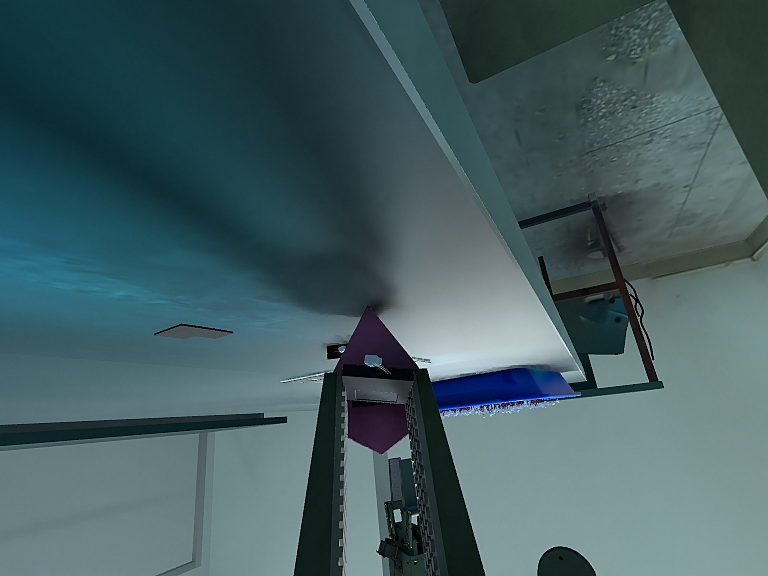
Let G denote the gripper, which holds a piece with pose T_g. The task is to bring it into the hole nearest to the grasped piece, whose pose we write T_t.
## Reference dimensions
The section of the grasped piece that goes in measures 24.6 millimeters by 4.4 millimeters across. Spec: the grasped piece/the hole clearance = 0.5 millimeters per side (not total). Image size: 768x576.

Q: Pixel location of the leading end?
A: (376,396)
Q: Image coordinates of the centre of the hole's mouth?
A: (376,398)
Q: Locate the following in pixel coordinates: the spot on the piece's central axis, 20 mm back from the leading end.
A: (377,381)
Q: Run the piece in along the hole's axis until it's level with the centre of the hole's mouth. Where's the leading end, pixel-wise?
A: (377,397)
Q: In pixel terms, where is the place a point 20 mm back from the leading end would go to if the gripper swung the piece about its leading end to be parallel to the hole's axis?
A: (371,393)
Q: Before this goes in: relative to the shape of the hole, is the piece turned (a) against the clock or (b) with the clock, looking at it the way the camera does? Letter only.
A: b
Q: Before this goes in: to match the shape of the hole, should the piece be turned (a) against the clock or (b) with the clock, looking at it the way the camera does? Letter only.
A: a
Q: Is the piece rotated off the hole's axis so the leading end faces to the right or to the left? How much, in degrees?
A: 6° left
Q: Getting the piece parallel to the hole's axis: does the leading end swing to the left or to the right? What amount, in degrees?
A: 6° right
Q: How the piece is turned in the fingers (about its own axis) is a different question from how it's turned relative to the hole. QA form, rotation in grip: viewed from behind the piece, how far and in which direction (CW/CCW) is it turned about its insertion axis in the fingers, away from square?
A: 7° CW
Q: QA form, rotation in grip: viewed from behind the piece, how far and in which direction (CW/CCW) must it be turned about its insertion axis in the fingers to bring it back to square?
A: 7° CCW
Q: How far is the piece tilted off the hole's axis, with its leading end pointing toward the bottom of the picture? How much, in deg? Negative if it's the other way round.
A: 12
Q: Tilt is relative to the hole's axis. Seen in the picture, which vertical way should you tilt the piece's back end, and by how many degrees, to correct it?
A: Down, 12°
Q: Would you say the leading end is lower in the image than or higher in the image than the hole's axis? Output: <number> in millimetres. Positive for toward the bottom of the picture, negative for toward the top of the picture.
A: -0.3
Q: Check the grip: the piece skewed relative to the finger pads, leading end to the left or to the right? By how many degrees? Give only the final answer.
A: 0°
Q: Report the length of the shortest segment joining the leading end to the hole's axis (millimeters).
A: 0.5
